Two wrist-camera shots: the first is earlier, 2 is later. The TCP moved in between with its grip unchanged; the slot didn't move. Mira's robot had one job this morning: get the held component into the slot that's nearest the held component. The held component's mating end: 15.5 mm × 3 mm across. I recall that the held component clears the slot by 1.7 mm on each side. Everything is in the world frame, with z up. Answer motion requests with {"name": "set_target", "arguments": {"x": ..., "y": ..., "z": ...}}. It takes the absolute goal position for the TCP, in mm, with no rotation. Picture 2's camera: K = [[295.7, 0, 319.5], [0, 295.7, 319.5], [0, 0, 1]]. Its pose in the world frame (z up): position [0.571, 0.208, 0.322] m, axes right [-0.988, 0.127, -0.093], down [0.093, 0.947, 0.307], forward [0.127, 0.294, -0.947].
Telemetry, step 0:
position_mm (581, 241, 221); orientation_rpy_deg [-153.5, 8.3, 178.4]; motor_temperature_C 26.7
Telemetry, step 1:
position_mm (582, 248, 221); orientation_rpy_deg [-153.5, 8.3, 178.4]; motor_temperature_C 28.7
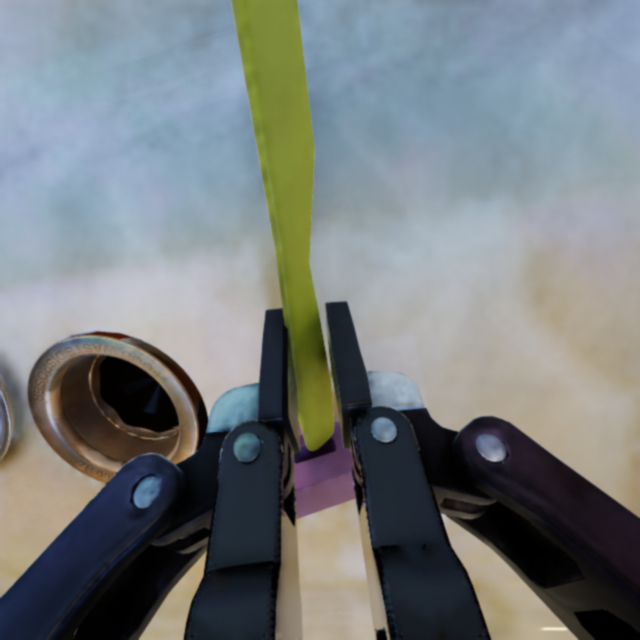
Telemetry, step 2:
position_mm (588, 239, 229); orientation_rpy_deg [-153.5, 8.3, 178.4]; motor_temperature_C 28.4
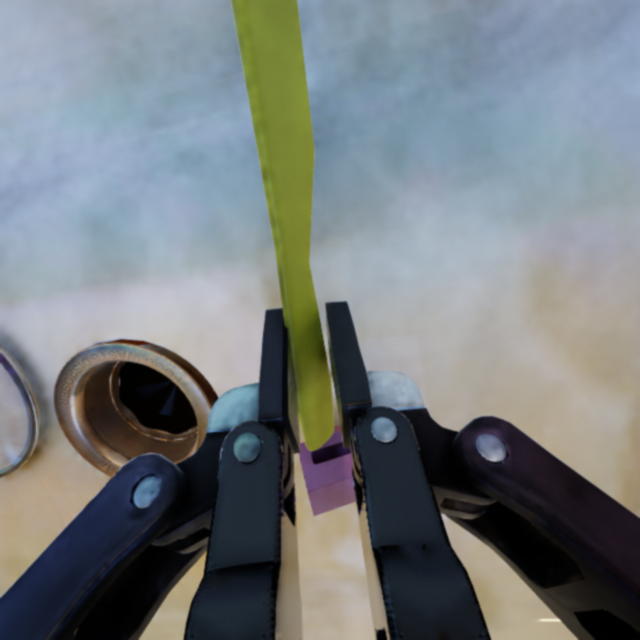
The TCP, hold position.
{"name": "set_target", "arguments": {"x": 588, "y": 239, "z": 229}}
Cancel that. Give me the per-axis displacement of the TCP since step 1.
(6, -9, 8)
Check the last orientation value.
[-153.5, 8.3, 178.4]
